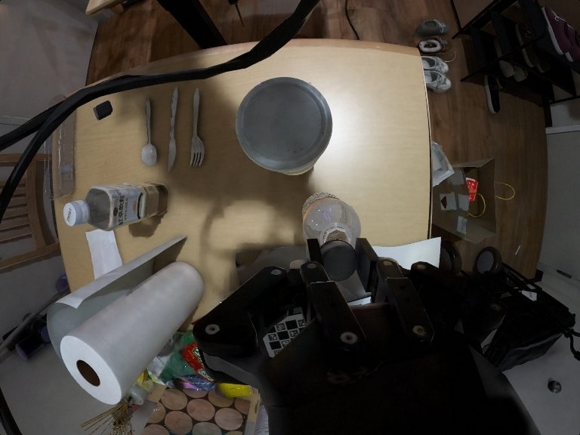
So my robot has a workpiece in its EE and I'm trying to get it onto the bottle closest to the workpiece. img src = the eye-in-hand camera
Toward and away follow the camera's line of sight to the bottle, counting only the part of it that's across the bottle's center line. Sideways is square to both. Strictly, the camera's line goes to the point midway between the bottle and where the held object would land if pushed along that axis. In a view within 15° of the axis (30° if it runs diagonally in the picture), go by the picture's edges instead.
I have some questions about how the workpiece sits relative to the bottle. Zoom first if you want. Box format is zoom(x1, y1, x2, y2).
zoom(280, 210, 380, 310)
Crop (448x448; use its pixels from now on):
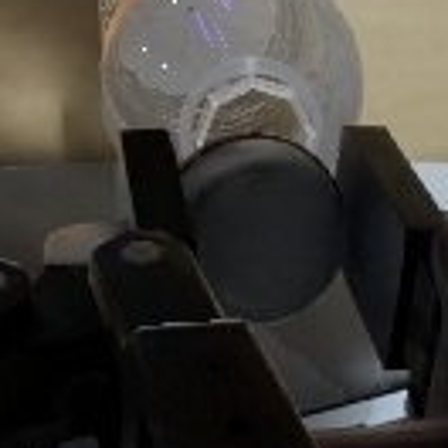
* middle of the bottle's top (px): [256, 140]
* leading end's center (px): [249, 225]
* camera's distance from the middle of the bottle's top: 23.1 cm
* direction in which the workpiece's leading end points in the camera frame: [0.00, -0.06, 1.00]
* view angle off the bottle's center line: 16°
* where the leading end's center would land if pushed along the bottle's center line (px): [215, 136]

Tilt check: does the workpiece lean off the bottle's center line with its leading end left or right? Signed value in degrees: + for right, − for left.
-5

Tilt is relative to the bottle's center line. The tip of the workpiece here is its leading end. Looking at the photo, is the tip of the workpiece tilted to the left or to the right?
To the left.

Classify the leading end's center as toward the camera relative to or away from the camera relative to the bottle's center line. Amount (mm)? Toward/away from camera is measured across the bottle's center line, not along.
toward, 4.4 mm

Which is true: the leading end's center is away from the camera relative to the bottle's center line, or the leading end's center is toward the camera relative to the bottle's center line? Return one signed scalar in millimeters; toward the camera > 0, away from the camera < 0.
4.4
